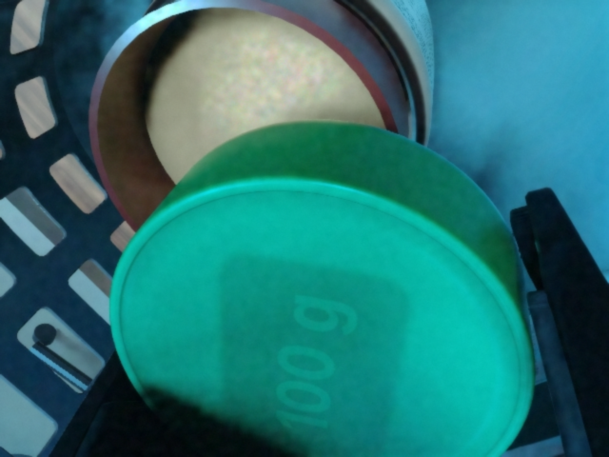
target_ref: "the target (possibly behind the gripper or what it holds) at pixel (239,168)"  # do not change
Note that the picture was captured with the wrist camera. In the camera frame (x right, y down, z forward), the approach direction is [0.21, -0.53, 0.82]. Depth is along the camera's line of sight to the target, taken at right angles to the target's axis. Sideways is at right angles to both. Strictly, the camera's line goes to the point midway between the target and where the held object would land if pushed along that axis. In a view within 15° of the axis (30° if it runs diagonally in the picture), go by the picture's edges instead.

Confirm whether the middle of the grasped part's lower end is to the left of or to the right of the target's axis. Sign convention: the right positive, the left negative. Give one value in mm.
24.5
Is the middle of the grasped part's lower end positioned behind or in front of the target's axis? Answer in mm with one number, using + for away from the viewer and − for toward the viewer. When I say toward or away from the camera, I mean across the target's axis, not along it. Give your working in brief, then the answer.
Leading end at (329, 294), target at (239, 168)
Gap along the axis ≈ 7.9 mm
Pushed straight on, it lands at (336, 269)
Its miss has a component of 52.3 px away from the viewer
Scale that way ≈ 4.33 px/mm
Offset = 52.3 / 4.33 = 12.1 mm
So: 12.1
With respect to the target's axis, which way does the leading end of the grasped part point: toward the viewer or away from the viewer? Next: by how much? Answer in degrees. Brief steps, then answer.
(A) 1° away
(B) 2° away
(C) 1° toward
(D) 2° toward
If it were straight, the grasped part would be seen about 41° from end-on
It's seen about 39° from end-on
Its tail end leans 41 - 39 = 2° toward the viewer, so its leading end points away from the viewer
So: B
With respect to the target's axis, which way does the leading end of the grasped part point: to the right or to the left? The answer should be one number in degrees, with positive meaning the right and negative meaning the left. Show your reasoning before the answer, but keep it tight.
Leading end at (329, 294)
10 mm back along its center line: (318, 330)
If it were straight, that would be at (318, 331)
The difference has a component of 1.3 px to the left
At about 5.87 px/mm, that's 1.3 / 5.87 = 0.2 mm
Its tail end leans asin(0.2 / 10) = 1° that way, so its leading end points to the right
So: 1
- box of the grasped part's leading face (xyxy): [159, 119, 524, 421]
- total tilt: 2°
